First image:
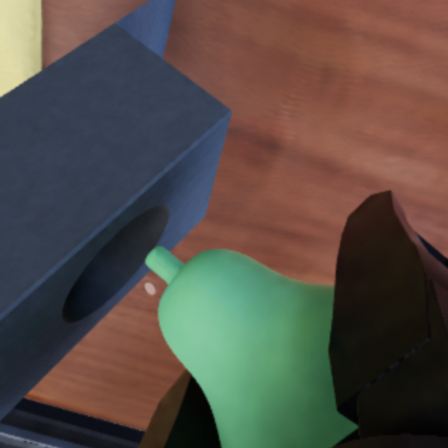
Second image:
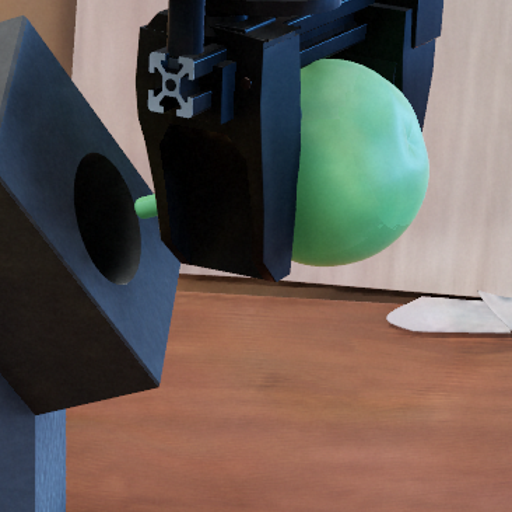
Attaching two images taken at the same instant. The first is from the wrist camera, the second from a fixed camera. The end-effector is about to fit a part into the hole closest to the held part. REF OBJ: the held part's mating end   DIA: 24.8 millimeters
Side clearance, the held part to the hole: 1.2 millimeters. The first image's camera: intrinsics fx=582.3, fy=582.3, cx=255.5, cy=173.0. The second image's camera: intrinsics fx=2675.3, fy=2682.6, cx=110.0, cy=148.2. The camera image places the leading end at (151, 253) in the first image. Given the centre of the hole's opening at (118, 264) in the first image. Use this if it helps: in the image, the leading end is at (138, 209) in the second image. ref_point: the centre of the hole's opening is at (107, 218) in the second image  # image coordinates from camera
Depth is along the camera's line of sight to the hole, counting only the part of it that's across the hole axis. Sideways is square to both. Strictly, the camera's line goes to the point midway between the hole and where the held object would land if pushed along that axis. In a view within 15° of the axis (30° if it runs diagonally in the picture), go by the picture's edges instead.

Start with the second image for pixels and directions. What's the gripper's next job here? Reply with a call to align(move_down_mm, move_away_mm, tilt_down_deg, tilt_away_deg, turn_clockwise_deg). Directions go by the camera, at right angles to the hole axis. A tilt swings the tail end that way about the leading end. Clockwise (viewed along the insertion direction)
align(0.2, -6.1, -1, 0, 0)
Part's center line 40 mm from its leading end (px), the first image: (329, 401)
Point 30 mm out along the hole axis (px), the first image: (244, 371)
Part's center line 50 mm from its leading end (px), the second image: (362, 153)
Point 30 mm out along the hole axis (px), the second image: (239, 183)
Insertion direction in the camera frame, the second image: [-0.87, 0.24, 0.44]
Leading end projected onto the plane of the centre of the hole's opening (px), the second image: (120, 214)
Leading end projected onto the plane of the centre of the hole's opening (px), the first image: (134, 238)
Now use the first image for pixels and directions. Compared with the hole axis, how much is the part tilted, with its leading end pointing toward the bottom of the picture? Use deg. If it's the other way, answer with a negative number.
0
